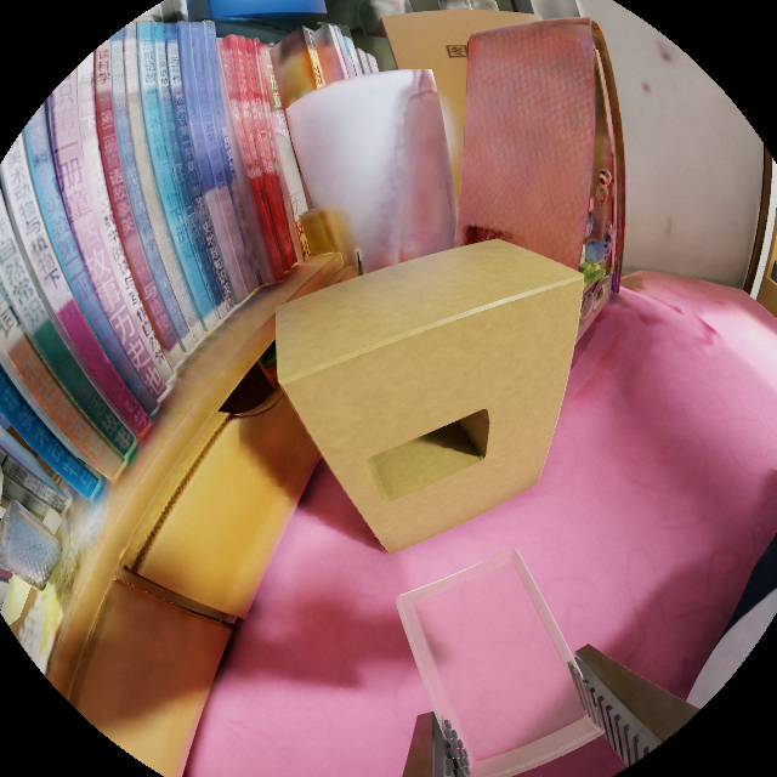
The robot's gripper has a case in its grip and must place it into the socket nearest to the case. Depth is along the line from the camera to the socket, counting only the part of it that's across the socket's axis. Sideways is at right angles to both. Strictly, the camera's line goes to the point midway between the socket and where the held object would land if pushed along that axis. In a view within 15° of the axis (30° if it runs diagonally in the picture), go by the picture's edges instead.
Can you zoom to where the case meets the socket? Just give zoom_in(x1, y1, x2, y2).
zoom_in(280, 357, 700, 777)
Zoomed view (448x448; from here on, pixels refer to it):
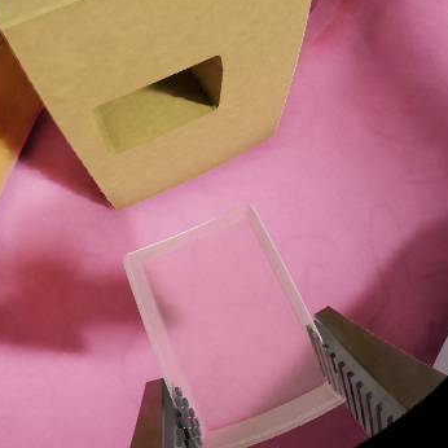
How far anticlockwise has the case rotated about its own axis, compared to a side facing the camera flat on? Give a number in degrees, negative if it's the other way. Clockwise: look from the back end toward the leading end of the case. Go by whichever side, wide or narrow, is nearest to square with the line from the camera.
2
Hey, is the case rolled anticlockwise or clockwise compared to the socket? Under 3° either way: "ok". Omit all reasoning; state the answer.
Anticlockwise
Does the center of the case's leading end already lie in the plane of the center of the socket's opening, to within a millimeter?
No
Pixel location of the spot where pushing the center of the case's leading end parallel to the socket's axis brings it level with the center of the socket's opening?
(145, 144)
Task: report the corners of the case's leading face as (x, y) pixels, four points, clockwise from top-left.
(117, 252), (250, 195), (247, 214), (139, 261)
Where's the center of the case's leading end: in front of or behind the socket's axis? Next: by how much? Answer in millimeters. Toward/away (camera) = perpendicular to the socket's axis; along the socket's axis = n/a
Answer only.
Behind, 14 mm
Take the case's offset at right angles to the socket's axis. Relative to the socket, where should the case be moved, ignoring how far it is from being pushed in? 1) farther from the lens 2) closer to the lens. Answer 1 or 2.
2
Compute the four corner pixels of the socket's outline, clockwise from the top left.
(84, 111), (223, 51), (220, 107), (108, 157)
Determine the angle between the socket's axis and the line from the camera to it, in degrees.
57°
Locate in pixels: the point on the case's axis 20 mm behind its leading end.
(216, 296)
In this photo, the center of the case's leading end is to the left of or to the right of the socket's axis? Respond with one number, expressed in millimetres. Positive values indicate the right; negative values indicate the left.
-10
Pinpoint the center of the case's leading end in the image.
(189, 234)
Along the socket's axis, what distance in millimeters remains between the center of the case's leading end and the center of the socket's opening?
34 mm
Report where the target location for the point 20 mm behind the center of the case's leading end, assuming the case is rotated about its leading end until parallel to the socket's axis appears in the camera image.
(220, 294)
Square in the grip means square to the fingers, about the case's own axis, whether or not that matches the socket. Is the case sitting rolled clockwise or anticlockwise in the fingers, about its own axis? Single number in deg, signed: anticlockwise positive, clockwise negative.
1
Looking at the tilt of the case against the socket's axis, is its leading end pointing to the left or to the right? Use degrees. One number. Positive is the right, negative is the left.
3
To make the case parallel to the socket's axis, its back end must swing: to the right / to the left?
Right
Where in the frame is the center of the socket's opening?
(162, 110)
